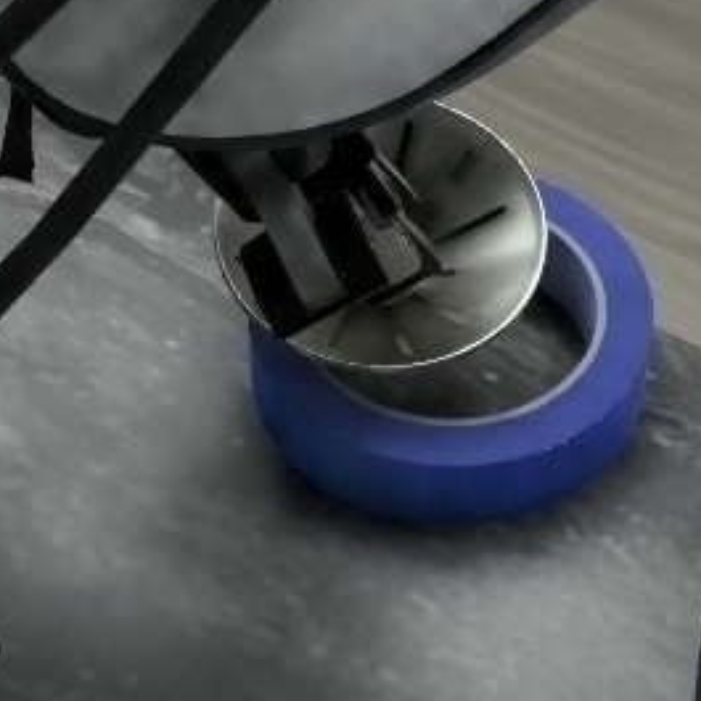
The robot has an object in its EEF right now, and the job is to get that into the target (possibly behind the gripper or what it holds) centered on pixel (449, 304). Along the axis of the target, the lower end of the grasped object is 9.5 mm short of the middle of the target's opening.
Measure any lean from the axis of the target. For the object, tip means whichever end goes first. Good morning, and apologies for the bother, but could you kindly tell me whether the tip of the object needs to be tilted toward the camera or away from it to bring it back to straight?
Toward

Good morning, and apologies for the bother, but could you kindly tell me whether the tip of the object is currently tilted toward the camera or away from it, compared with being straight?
Away

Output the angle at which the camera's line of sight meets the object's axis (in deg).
33°

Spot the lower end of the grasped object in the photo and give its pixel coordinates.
(376, 262)

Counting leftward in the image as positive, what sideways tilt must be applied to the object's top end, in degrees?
3°

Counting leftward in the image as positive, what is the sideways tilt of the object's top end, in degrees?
-3°

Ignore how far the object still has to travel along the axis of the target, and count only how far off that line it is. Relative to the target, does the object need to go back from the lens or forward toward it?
Forward toward the lens, 5.8 mm.

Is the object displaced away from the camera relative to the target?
Yes

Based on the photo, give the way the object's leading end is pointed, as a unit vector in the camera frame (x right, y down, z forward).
[0.02, 0.52, 0.86]

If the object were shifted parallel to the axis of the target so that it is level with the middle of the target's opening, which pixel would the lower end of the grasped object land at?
(376, 287)

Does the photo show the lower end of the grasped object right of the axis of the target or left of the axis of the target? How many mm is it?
Left, 18.9 mm

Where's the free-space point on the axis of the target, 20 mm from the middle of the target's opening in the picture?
(450, 252)

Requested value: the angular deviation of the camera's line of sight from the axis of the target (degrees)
42°

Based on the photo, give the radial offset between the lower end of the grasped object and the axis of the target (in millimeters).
19.8 mm

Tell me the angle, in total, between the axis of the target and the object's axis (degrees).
10°
